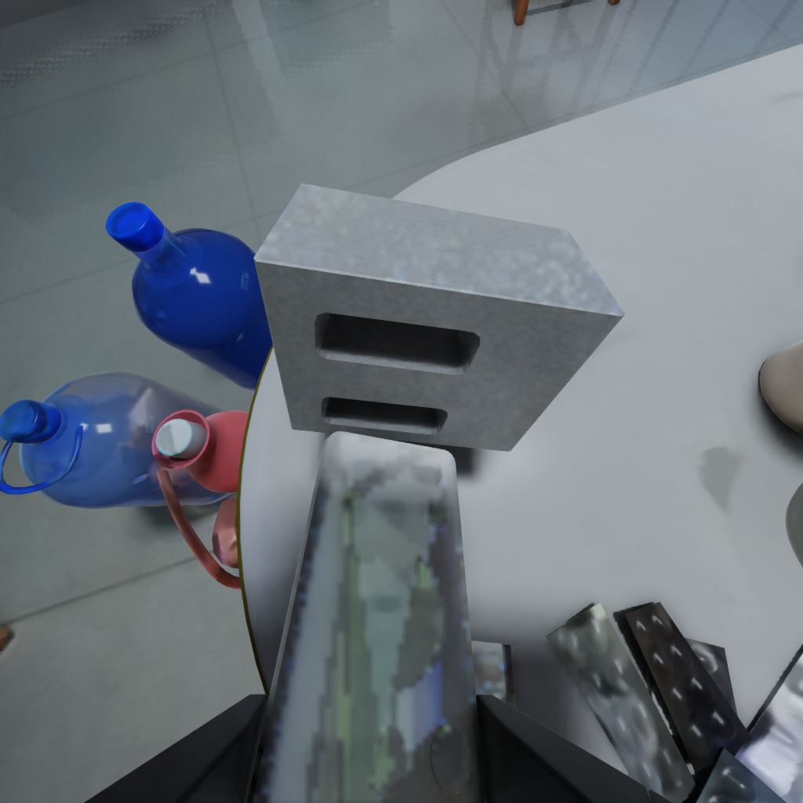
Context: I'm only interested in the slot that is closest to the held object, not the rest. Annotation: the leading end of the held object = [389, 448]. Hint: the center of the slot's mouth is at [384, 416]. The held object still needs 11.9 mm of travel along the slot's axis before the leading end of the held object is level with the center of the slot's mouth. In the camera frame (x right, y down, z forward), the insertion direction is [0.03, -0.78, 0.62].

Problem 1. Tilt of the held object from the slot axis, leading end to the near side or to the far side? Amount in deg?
1 degree to the far side
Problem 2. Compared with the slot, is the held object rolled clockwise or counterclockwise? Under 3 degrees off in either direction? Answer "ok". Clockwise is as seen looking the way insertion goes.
Clockwise
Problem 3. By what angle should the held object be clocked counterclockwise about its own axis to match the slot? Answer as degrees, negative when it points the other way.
8
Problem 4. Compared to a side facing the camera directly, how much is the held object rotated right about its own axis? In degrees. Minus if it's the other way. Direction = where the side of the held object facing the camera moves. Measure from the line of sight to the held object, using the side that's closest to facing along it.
12
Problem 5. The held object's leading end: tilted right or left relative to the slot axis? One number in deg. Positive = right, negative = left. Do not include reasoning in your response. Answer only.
0
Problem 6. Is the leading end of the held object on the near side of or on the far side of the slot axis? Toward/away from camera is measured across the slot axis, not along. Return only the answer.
Far side
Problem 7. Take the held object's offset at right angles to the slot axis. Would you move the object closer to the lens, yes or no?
Yes
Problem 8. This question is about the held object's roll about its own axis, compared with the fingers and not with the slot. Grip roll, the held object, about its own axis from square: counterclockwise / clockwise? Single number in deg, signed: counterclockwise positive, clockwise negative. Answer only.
-8
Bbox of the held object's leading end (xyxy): [327, 426, 452, 466]
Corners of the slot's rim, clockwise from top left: [319, 395], [450, 410], [439, 435], [322, 423]
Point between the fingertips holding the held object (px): [364, 726]
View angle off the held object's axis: 59 degrees
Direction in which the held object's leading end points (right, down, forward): [0.03, -0.77, 0.64]
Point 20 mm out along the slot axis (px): [380, 467]
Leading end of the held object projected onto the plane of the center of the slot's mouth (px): [391, 419]
